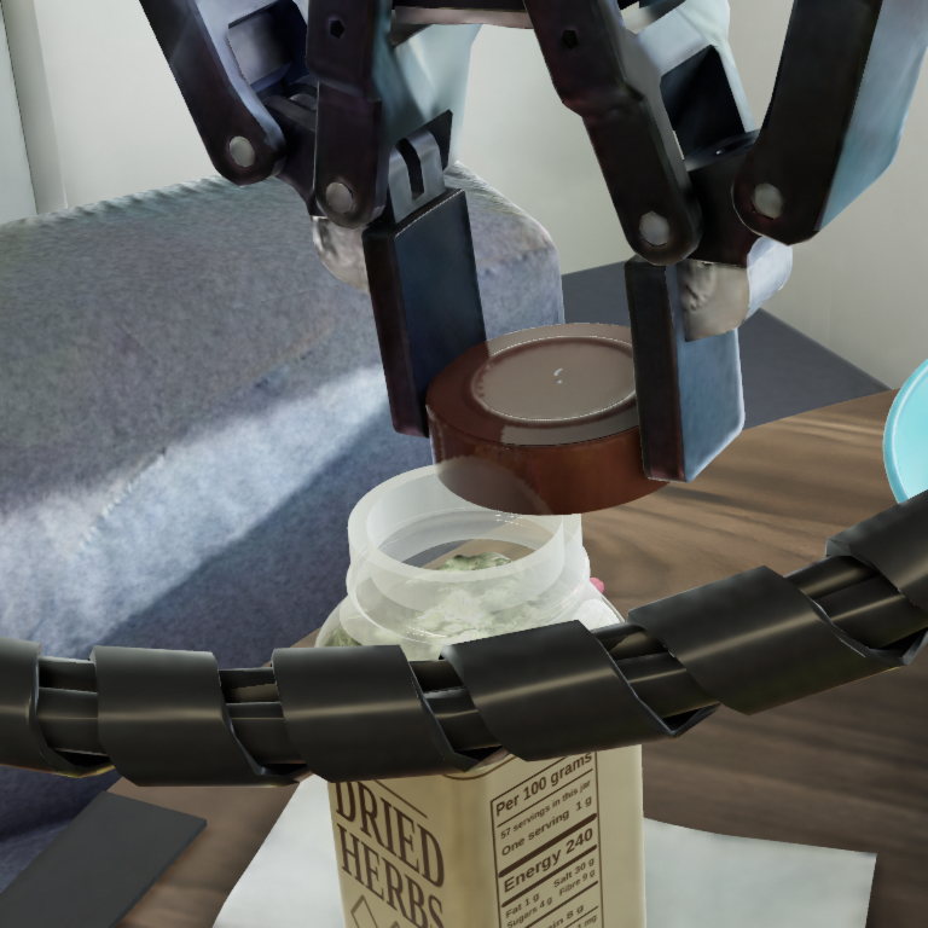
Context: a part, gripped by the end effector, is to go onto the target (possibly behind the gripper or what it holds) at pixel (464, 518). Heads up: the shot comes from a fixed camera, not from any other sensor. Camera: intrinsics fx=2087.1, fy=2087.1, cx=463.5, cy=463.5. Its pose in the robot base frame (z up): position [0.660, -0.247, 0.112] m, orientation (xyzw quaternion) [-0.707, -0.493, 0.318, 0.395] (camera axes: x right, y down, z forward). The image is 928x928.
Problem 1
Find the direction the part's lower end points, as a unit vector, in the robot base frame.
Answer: [0.01, 0.05, -1.00]
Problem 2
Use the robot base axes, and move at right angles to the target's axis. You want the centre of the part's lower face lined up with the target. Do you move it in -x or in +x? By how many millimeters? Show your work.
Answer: Move right ≈ -17.2 mm, along [0.31, 0.95, 0.00]
Move away from the camera ≈ -15.4 mm, along [-0.95, 0.31, 0.00]
x: -17.2 × 0.31 + -15.4 × -0.95 = 9.3 mm
Answer: 9.3 mm +x
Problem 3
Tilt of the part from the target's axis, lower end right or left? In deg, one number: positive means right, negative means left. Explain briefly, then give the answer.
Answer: Lower end at [566, 447]
10 mm back along its center line: [560, 393]
If it were straight, that would be at [564, 393]
The difference has a component of 3.3 px left
At about 6.12 px/mm, that's 3.3 / 6.12 = 0.5 mm
Its top leans asin(0.5 / 10) = 3° that way, so its lower end points right
Answer: 3
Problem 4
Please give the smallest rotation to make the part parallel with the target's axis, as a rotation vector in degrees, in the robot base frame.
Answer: [-3, 1, 0]
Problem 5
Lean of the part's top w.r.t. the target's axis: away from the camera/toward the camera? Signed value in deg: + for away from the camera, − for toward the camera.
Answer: 0
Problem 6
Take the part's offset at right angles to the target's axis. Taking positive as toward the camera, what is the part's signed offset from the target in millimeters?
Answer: -15.4 mm
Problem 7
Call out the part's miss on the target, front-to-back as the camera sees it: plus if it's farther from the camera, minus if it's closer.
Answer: +15.4 mm
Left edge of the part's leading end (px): [432, 460]
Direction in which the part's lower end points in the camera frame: [0.11, 0.87, 0.49]
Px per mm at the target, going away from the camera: 3.2
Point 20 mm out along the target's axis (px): [456, 407]
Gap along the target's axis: 3.5 mm
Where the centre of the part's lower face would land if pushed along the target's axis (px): [567, 465]
